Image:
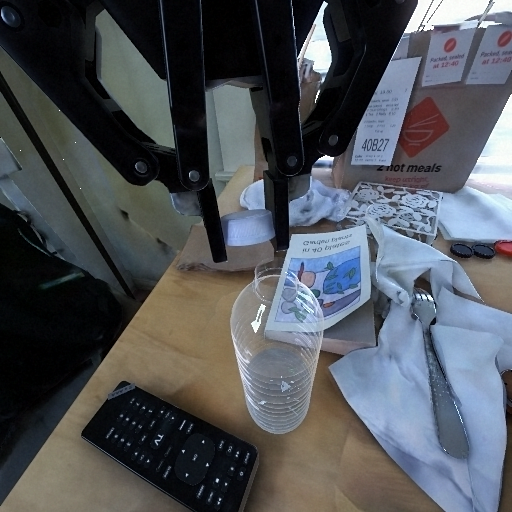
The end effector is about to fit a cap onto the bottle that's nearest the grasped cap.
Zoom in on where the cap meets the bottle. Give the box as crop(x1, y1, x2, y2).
crop(160, 190, 300, 330)
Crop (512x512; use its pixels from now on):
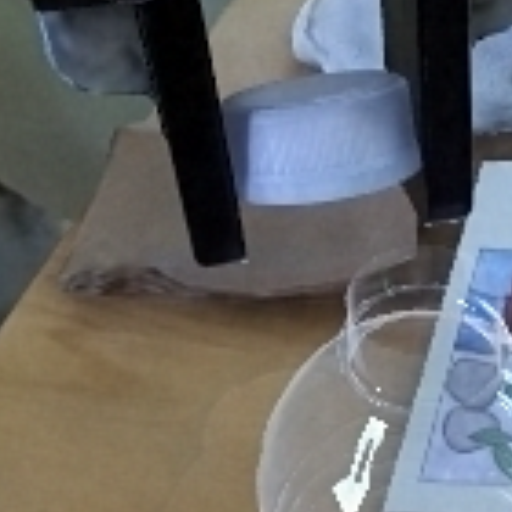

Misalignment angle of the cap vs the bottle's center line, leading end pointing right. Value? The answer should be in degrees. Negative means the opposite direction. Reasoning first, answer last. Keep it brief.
Leading end at (324, 173)
10 mm back along its center line: (314, 103)
If it were straight, that would be at (318, 113)
The difference has a component of 5.3 px left
At about 7.37 px/mm, that's 5.3 / 7.37 = 0.7 mm
Its tail end leans asin(0.7 / 10) = 4° that way, so its leading end points right
Final answer: +4

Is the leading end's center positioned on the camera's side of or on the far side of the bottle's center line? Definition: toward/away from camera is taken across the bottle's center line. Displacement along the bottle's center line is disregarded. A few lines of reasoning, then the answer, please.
Leading end at (324, 173), bottle at (424, 340)
Gap along the axis ≈ 30.4 mm
Pushed straight on, it lands at (339, 323)
Its miss has a component of 22.0 px away from the camera
Scale that way ≈ 4.58 px/mm
Offset = 22.0 / 4.58 = 4.8 mm
Final answer: Far side

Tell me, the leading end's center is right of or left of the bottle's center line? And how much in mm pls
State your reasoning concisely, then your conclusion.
Leading end at (324, 173), bottle at (424, 340)
Gap along the axis ≈ 30.4 mm
Pushed straight on, it lands at (339, 323)
Its miss has a component of 84.0 px left
Scale that way ≈ 6.24 px/mm
Offset = 84.0 / 6.24 = 13.5 mm
Final answer: Left, 13.5 mm

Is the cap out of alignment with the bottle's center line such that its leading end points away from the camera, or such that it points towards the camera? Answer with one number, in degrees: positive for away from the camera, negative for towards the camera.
-22

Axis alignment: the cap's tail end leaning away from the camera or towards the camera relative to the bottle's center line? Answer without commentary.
Away

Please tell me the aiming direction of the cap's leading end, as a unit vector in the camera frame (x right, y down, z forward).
[0.13, 0.93, 0.33]

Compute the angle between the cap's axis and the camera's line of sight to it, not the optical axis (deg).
75 degrees
